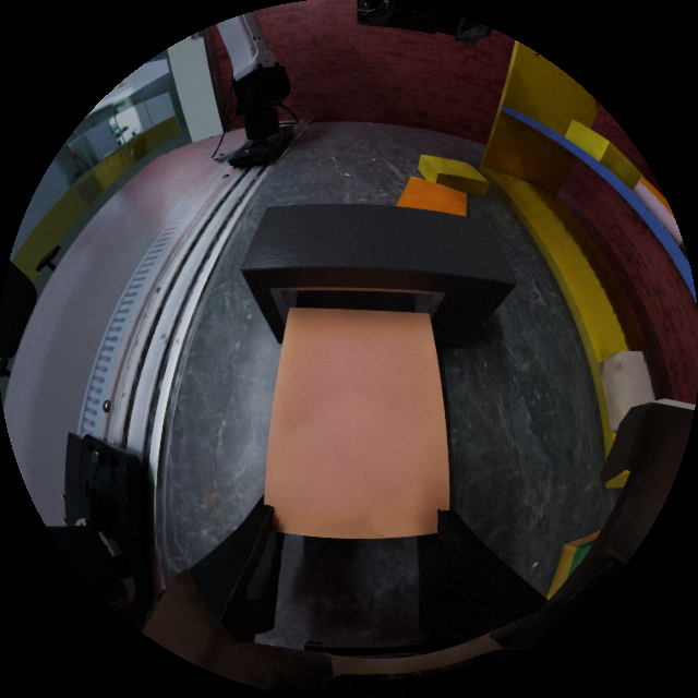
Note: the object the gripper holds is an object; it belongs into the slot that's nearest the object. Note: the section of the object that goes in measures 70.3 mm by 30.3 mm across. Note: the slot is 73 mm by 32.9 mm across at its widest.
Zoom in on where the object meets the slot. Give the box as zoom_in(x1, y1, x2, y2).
zoom_in(200, 260, 530, 590)
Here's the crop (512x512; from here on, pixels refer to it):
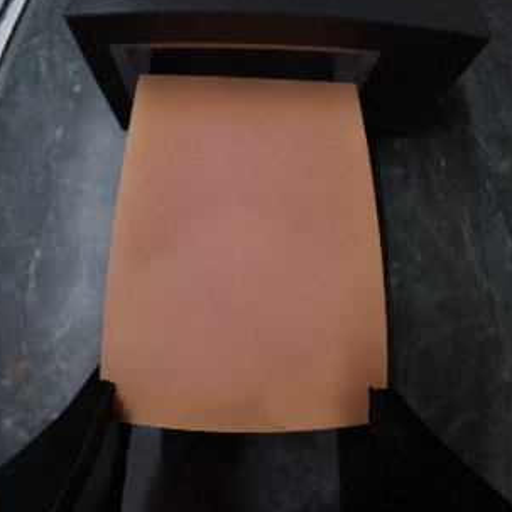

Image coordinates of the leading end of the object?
(246, 103)

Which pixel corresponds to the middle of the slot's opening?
(243, 79)

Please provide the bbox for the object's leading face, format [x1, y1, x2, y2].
[138, 74, 355, 128]

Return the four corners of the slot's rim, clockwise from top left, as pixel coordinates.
(124, 47), (365, 54), (338, 107), (144, 102)

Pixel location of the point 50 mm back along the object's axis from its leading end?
(244, 247)

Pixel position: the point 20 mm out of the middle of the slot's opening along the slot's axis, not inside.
(243, 134)

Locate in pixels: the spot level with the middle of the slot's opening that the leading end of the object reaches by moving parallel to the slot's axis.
(246, 95)

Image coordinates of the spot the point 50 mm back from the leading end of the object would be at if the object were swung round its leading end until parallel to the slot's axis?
(245, 249)

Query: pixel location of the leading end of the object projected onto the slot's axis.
(243, 87)

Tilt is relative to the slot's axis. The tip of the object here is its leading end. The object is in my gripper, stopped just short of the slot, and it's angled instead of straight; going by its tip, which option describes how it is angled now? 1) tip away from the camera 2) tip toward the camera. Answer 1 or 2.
1

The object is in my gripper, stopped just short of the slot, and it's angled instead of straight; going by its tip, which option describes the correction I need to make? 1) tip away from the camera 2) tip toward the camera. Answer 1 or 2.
2

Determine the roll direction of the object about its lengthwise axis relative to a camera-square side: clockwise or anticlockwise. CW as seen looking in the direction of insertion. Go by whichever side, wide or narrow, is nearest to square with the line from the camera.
clockwise

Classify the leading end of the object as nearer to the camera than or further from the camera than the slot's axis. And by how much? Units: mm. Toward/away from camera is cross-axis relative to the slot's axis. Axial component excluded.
further, 10 mm

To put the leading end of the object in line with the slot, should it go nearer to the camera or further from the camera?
nearer
